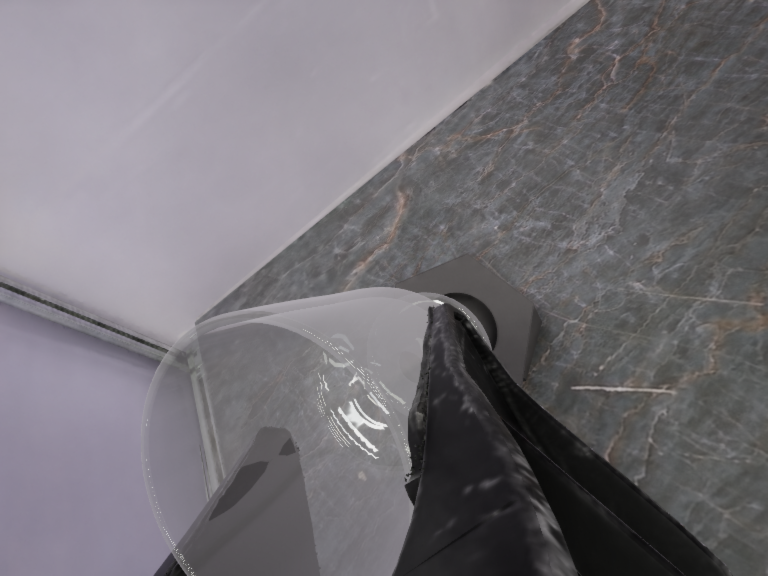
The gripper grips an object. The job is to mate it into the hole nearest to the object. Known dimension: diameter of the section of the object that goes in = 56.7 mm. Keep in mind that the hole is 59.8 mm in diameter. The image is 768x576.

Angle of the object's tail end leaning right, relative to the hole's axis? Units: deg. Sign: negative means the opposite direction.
-7

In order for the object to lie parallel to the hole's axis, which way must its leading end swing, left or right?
Left

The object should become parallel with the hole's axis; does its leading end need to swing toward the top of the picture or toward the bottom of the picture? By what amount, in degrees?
Down, 4°

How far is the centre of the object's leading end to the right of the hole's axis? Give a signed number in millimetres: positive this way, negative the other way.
+5

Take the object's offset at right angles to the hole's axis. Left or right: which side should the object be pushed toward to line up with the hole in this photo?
left

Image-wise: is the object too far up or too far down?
Too far up

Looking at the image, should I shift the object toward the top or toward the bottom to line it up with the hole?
Shift it toward the bottom of the image.

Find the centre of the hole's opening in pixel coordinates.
(456, 332)

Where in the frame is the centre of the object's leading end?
(428, 356)

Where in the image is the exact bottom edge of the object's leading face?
(429, 419)

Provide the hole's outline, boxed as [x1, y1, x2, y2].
[417, 292, 497, 371]

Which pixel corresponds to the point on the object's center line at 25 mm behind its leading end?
(408, 370)

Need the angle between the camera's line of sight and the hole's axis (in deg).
9°

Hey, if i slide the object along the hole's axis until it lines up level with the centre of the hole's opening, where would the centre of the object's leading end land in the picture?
(463, 327)

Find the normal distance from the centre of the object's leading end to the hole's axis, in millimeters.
7 mm
